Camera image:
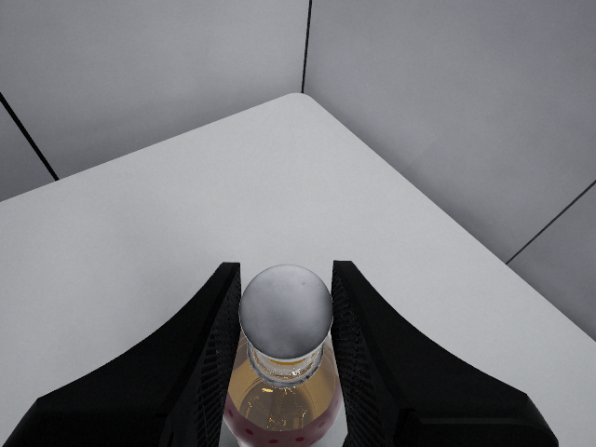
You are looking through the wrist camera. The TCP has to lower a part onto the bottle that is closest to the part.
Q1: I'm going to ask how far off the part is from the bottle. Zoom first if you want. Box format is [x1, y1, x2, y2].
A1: [210, 270, 350, 410]
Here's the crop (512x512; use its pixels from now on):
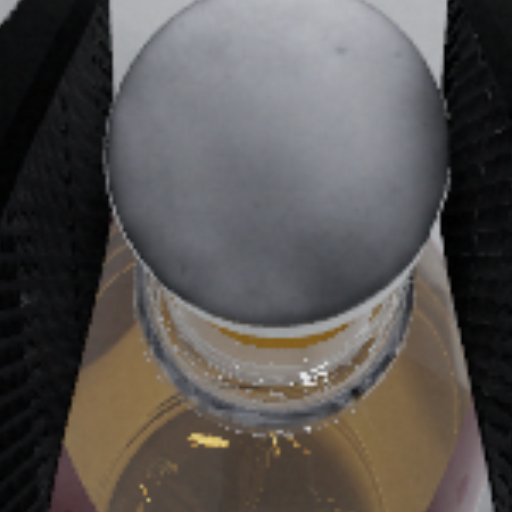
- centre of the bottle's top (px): [281, 230]
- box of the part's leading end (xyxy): [122, 14, 441, 338]
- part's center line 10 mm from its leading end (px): [278, 146]
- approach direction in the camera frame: [-0.07, 0.59, 0.81]
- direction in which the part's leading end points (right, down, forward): [0.00, 0.42, 0.91]
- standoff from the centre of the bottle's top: 9.5 mm
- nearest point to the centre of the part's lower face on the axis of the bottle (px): [286, 195]
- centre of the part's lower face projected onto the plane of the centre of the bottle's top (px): [277, 204]
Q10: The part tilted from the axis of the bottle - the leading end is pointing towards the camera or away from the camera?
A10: away
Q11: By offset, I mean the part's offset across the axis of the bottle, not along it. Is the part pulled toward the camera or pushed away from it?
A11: pushed
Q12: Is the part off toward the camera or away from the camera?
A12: away from the camera
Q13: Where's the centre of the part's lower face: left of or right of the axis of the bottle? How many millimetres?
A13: left, 0.8 mm
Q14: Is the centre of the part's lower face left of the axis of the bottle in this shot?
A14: yes
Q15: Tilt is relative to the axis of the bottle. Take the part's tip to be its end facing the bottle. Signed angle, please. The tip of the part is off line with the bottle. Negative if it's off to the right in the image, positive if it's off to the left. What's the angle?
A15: -3°
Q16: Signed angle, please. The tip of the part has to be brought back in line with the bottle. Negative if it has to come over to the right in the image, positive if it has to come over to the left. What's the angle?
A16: 3°
